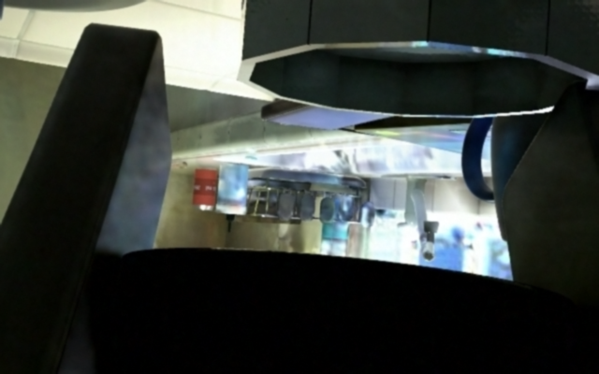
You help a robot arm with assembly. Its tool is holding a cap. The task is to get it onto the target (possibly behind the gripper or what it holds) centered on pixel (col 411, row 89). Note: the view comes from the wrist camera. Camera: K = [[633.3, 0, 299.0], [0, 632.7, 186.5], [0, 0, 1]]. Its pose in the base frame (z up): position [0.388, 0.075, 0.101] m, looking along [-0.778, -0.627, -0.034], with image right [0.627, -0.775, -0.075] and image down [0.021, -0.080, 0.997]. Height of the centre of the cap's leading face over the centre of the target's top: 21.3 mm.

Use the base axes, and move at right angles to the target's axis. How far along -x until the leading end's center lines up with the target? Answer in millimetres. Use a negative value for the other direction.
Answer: -1.7
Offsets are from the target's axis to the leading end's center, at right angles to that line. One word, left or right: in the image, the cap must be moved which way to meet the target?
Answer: right
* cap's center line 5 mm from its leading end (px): [336, 335]
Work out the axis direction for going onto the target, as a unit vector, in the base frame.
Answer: [0.00, 0.00, -1.00]
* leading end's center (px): [340, 285]
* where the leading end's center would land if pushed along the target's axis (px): [355, 79]
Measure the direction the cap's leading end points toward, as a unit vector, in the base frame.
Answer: [-0.14, -0.16, -0.98]
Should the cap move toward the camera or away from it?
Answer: away
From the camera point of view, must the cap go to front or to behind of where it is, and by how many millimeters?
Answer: To behind, 3.7 mm
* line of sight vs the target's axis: 79 degrees
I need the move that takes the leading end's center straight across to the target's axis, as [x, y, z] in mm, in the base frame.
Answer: [1.7, -6.8, 0.0]
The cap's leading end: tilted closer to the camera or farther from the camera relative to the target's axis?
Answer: farther
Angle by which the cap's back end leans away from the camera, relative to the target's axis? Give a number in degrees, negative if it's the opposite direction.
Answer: -12
